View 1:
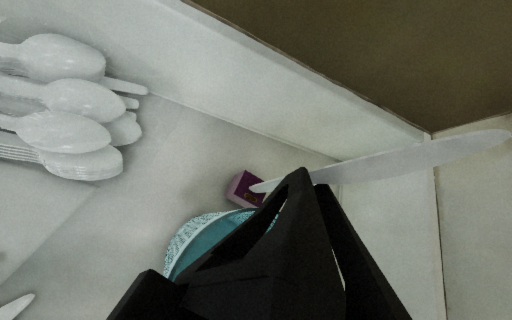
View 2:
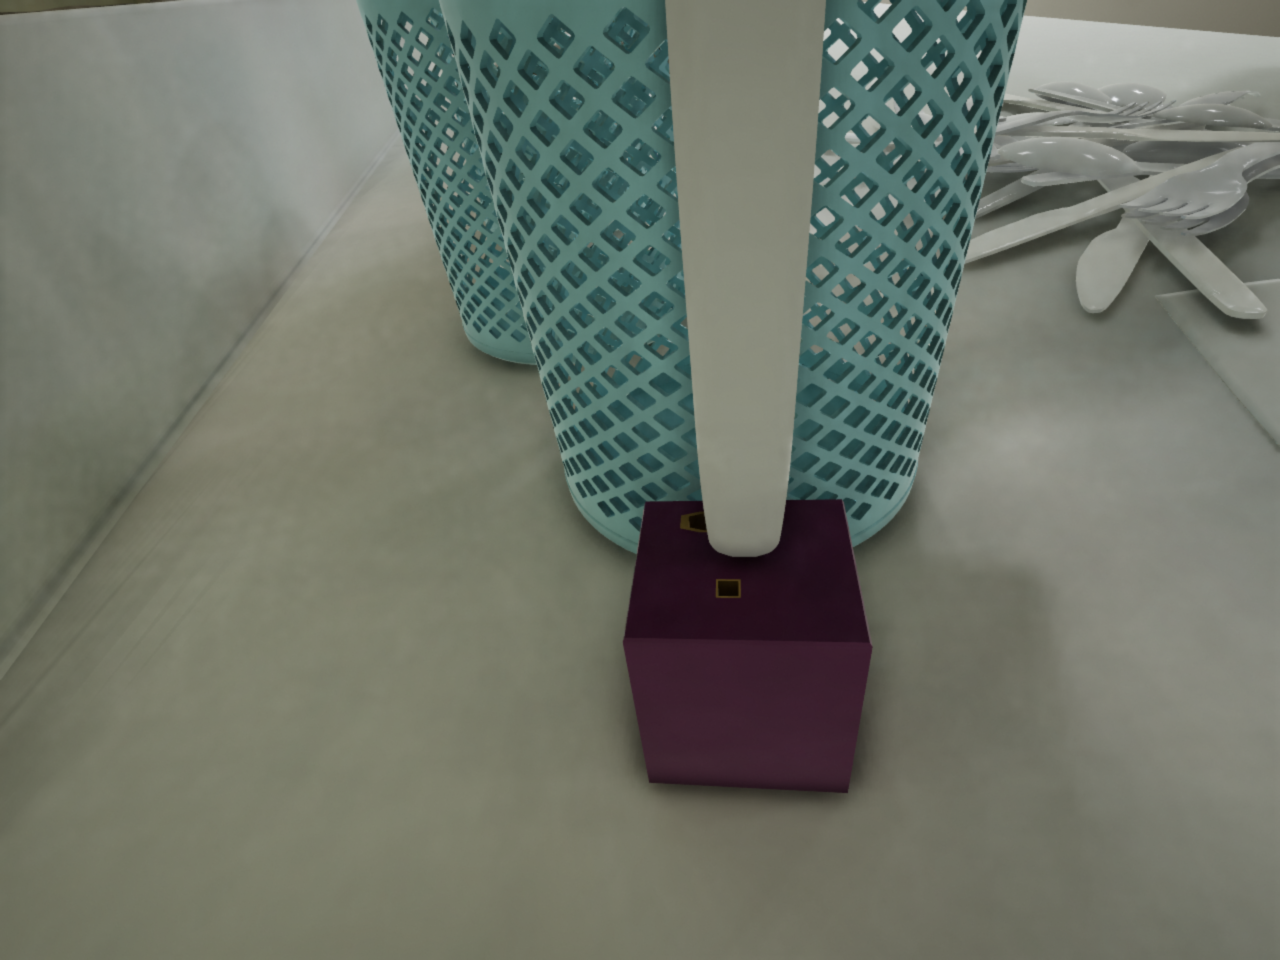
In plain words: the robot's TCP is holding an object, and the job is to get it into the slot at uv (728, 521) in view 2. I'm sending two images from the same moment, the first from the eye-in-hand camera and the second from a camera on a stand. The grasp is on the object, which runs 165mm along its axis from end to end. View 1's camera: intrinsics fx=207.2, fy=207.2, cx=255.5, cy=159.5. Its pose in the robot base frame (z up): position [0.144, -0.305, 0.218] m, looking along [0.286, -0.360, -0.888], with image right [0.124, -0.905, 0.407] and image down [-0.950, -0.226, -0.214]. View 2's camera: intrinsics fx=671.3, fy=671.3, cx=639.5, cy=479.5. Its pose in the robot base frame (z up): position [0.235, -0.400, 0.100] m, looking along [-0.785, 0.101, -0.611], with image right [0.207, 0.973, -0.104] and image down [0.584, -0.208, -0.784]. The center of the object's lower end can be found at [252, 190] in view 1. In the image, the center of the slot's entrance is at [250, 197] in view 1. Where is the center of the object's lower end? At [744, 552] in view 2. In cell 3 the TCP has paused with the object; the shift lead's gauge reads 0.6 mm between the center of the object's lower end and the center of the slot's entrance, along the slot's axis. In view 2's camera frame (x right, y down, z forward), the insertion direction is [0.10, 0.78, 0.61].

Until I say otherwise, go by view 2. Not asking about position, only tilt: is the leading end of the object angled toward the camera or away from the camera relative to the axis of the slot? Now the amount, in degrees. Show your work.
If it were straight, the object would be seen about 46° from end-on
It's seen about 46° from end-on
Its back end leans 46 - 46 = 0°
Answer: 0 degrees
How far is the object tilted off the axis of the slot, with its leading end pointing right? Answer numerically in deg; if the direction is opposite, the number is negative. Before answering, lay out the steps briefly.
Leading end at [744, 552]
50 mm back along its center line: [738, 148]
If it were straight, that would be at [738, 150]
The difference has a component of 0.4 px left
At about 11.3 px/mm, that's 0.4 / 11.3 = 0.0 mm
Its back end leans asin(0.0 / 50) = 0° that way
Answer: 0
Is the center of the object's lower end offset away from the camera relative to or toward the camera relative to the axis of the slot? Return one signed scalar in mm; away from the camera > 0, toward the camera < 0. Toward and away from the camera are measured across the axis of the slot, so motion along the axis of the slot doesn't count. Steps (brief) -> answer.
View 2: leading end at [744, 552], slot at [728, 521]
View 1: leading end at [252, 190], slot at [250, 197]
Let g be the gap along the axis, d the offset away from view 2's camera, and s the offset to the right in view 2
s ≈ 2.0 mm
In view 2 it looks -4.2 mm out along the axis: 0.75 g + 0.67 d - 0.01 s = -4.2
In view 1 it looks 2.2 mm out along the axis: 0.39 g - 0.51 d - 0.77 s = 2.2
Solving: g = 0.6 mm, d = -6.9 mm
Answer: -6.9
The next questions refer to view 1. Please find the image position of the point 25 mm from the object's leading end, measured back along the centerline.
[263, 187]
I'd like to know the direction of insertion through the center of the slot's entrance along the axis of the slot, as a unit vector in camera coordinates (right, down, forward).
[-0.41, 0.21, 0.89]
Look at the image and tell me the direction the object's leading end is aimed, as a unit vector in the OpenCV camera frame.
[-0.40, 0.20, 0.89]
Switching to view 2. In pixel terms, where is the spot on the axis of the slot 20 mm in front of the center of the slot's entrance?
[724, 402]
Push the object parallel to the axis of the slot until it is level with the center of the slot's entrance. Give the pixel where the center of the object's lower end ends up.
[744, 555]
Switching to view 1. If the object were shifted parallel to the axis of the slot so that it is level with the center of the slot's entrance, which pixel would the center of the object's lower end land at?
[251, 190]
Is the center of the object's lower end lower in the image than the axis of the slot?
no
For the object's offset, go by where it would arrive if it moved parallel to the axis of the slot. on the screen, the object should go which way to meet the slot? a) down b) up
a
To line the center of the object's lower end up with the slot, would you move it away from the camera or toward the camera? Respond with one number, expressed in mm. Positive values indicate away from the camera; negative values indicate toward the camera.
-2.5
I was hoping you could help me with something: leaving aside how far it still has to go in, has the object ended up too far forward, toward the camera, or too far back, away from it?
back
